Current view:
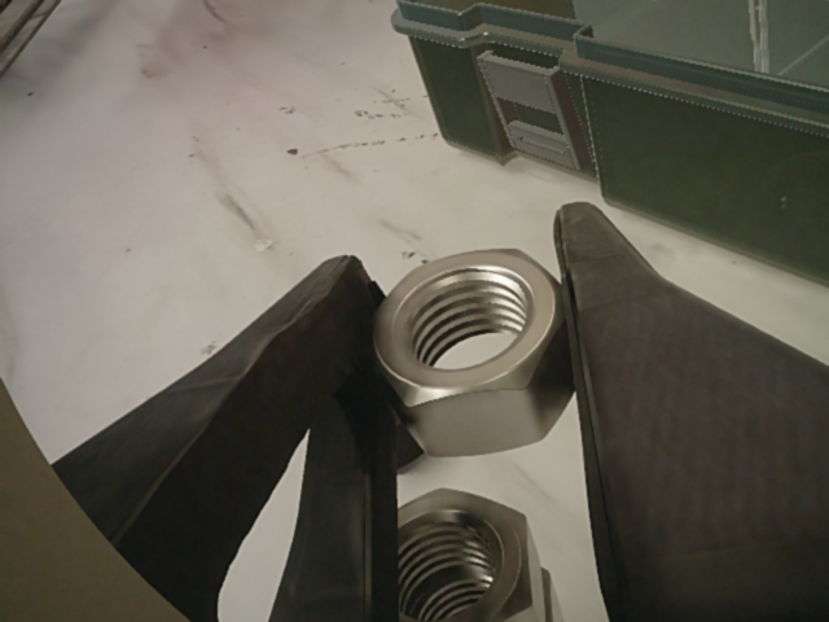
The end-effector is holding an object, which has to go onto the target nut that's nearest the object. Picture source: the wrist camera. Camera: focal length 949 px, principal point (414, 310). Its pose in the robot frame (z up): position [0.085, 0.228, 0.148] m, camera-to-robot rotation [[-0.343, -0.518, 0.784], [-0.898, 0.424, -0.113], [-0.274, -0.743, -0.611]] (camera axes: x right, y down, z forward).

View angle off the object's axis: 43°
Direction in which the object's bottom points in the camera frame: [0.28, 0.69, 0.67]
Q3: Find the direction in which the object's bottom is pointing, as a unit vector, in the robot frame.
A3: [0.07, -0.03, -1.00]
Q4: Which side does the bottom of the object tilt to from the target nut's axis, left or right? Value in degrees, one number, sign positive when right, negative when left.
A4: +1
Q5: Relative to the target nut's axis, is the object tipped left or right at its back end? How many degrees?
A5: Left, 1°
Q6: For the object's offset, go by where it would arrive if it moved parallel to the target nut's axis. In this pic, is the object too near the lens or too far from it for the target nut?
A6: Too far
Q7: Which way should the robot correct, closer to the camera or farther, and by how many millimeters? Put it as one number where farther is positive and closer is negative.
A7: -10.6 mm
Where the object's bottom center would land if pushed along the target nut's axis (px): (513, 464)
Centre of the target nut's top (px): (435, 562)
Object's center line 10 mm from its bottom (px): (466, 327)
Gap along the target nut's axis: 16.3 mm
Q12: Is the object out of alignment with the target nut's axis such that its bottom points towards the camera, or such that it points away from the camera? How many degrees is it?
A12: Away, 4°
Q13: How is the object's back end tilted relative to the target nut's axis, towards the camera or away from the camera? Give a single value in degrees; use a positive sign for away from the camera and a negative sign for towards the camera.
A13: -4
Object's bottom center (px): (486, 381)
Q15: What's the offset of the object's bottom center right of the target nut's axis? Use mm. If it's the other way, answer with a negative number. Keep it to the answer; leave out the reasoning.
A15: +14.2
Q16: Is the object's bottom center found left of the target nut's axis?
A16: No
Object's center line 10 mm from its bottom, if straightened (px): (466, 322)
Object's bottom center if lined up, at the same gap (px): (398, 481)
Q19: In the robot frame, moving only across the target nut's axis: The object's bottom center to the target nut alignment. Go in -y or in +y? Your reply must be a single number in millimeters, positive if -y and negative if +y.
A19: -15.4
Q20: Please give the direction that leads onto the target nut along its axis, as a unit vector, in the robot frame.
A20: [0.00, 0.00, -1.00]
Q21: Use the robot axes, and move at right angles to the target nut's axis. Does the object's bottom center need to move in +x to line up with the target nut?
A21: No
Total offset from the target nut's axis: 17.7 mm
